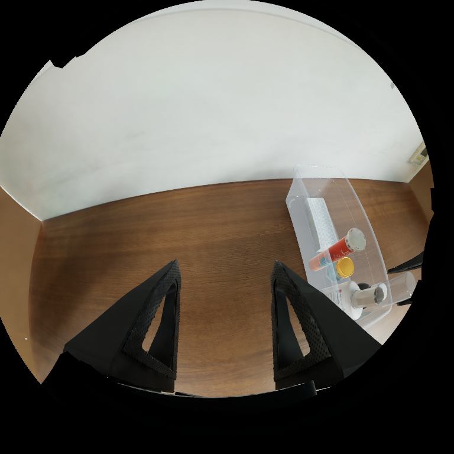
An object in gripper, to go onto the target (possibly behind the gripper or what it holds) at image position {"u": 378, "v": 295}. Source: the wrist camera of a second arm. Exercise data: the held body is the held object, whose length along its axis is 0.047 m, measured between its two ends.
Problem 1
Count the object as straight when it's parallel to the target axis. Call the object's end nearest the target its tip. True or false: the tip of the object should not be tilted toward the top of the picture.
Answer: False
